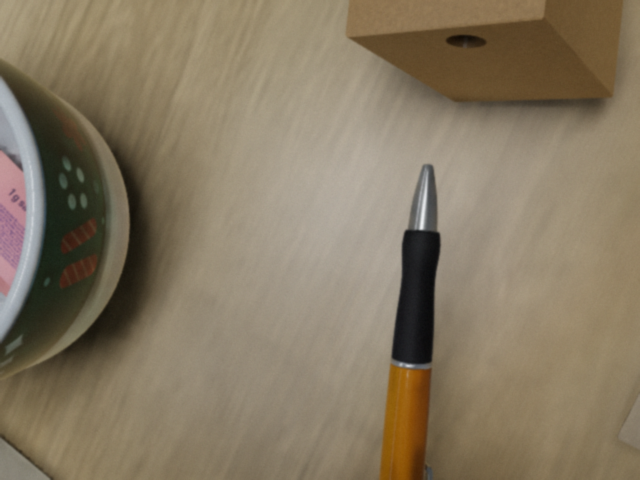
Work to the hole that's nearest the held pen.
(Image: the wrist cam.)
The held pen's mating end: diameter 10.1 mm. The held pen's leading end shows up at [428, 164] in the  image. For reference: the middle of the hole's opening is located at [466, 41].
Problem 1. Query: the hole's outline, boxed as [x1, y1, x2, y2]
[445, 34, 486, 47]

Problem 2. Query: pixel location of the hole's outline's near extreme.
[467, 35]

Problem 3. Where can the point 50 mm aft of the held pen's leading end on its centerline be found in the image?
[412, 352]

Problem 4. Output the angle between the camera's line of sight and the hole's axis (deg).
72°

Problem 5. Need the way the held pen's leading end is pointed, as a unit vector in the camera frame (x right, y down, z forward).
[0.08, -1.00, -0.05]

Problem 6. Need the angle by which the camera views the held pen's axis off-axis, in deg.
86°

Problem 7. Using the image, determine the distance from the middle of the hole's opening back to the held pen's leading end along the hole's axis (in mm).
36 mm

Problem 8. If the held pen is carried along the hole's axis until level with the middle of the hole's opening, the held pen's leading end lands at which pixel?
[443, 29]

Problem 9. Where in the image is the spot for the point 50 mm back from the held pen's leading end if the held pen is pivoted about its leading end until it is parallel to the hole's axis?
[407, 354]

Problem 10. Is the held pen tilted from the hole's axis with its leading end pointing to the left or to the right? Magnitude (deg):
left, 1°

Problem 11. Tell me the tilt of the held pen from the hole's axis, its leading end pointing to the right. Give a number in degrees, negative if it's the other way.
-1

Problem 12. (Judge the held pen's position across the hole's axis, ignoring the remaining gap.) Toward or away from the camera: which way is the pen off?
Toward the camera

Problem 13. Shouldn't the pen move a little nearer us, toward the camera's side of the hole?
No

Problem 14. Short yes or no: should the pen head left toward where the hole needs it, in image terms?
No

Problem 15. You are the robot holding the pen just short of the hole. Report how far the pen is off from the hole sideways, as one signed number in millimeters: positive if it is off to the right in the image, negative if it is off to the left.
-6 mm

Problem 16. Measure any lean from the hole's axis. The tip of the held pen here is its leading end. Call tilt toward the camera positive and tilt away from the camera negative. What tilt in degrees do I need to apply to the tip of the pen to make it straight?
-4°

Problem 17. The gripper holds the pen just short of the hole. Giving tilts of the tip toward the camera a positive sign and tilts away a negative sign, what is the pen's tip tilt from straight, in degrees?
+4°
